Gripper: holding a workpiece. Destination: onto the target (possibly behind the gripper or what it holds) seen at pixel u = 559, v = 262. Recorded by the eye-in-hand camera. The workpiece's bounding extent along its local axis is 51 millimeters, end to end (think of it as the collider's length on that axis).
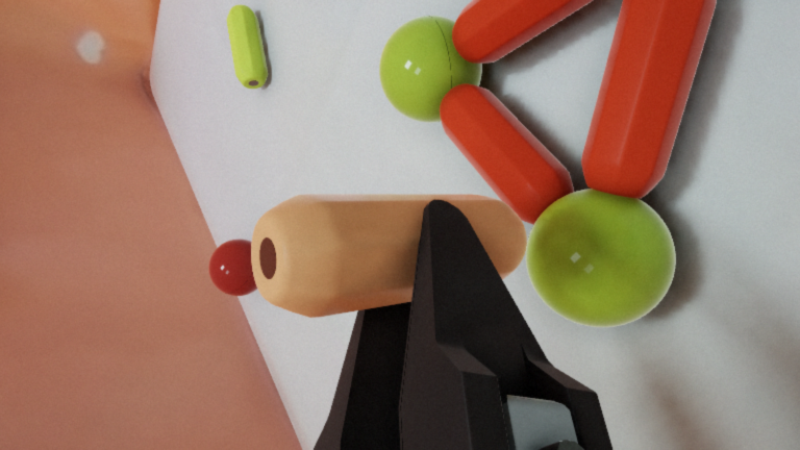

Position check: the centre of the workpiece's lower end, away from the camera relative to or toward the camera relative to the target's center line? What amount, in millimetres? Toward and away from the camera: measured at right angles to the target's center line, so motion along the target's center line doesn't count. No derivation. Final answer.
0.5 mm away
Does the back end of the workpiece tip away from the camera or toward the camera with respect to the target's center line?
away
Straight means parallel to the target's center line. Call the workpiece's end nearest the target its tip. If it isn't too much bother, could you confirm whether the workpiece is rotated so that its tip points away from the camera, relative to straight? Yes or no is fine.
No
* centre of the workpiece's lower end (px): (503, 238)
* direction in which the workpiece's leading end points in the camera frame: [0.79, -0.04, 0.61]
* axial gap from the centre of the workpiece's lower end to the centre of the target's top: 18.5 mm
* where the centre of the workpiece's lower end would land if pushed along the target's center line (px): (553, 234)
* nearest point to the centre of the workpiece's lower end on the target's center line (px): (509, 270)
